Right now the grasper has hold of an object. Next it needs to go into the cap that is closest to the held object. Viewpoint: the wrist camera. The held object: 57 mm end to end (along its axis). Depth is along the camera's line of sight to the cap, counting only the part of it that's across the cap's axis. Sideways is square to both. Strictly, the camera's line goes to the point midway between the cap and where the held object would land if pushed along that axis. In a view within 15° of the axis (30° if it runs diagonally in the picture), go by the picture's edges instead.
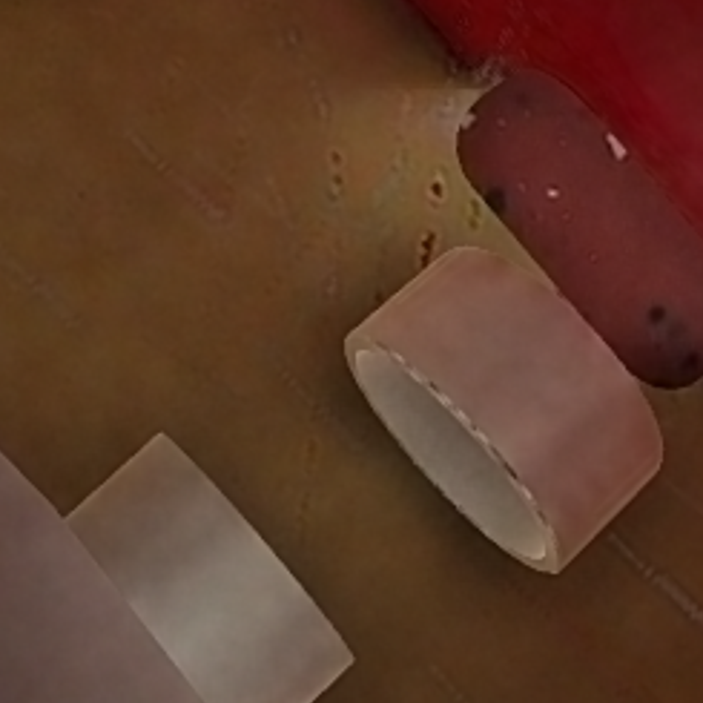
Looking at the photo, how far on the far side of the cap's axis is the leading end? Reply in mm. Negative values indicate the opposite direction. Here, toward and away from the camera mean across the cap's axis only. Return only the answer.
-14.1

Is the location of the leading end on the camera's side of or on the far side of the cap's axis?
camera's side

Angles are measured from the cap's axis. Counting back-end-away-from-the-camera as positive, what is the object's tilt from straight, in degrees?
2.9 degrees

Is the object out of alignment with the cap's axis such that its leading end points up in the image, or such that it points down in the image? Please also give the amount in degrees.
up, 0.8 degrees

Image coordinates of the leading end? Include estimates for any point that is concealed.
(254, 543)

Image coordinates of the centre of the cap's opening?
(446, 453)

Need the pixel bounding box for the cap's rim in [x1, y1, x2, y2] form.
[356, 350, 544, 559]

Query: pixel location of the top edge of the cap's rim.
(356, 352)

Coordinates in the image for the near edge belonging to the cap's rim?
(471, 433)

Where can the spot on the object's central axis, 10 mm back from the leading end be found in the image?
(172, 620)

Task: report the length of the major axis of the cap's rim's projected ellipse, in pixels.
276 px

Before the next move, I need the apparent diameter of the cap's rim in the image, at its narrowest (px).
58 px

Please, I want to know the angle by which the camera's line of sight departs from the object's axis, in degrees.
86.7 degrees

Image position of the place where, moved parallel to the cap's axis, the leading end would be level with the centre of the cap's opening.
(429, 384)

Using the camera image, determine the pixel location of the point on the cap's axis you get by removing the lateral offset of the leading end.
(283, 603)

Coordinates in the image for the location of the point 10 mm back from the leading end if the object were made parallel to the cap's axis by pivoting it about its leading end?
(171, 618)

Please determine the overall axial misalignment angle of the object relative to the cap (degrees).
3.0 degrees
